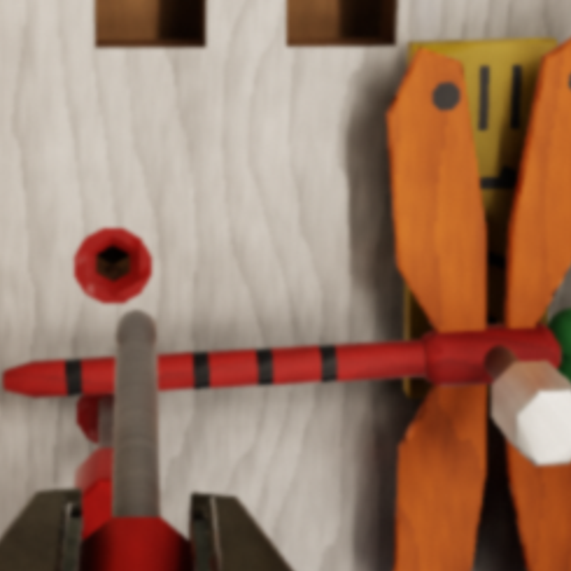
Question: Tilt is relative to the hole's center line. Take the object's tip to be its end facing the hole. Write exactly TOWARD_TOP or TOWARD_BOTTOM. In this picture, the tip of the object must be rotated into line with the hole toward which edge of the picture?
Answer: TOWARD_BOTTOM

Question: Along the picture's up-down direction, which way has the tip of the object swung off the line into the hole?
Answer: Upward

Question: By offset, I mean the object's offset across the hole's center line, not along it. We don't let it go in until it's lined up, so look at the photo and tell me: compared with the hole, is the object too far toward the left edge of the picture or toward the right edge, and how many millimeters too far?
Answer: Toward the right edge, 2.5 mm

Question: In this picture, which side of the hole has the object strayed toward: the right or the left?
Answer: It has strayed toward the right.

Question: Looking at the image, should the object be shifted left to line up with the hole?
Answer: Yes

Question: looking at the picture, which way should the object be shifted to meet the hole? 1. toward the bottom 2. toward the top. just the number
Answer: 1
